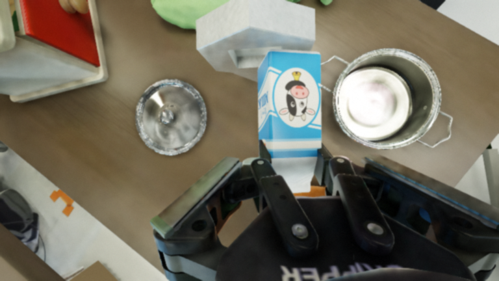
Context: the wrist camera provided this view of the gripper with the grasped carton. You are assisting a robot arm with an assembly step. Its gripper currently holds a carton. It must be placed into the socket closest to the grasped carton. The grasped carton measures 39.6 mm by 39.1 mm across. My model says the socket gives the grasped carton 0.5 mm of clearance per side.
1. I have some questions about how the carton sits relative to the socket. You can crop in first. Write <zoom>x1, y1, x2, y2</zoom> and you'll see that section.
<zoom>210, 10, 410, 210</zoom>
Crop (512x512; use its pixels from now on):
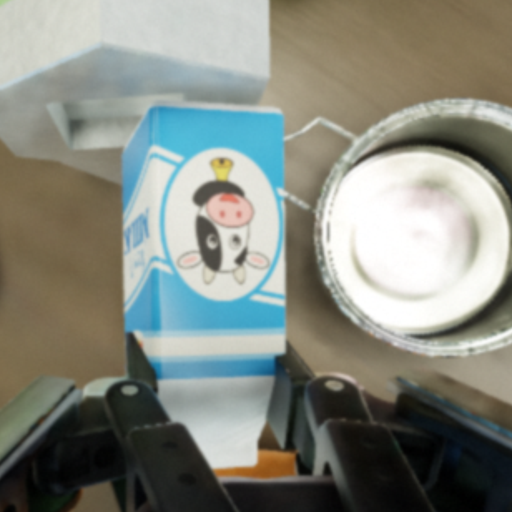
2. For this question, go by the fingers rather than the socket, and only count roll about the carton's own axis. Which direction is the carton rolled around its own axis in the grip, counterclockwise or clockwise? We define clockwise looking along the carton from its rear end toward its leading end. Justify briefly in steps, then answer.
Across its leading end, its midline runs from [135, 124] to [254, 131]
Square in the fingers, that would run from [133, 129] to [258, 126]
So it's rolled about 11° clockwise
Final answer: Clockwise
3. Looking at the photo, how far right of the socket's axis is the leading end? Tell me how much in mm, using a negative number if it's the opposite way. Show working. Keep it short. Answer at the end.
Leading end at [195, 128], socket at [120, 125]
Gap along the axis ≈ 2.8 mm
Pushed straight in, it lands at [195, 118]
Its miss has a component of 75.6 px right
Scale that way ≈ 3.19 px/mm
Offset = 75.6 / 3.19 = 23.7 mm
Final answer: 23.7
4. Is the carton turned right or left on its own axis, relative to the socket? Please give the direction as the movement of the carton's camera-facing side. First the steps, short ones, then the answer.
Across its leading end, its midline runs from [135, 124] to [254, 131]
Matched to the socket, that would run from [133, 131] to [259, 124]
So it's rolled about 17° right
Final answer: Right
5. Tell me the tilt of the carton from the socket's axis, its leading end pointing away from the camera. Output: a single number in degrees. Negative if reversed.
1
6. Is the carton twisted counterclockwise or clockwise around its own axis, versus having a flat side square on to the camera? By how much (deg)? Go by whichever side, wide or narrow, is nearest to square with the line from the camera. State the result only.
Clockwise, 20°
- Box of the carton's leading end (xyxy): [122, 96, 284, 152]
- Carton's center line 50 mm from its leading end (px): [197, 288]
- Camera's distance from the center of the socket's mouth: 17.8 cm
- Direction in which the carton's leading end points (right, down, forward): [-0.01, -1.00, 0.00]
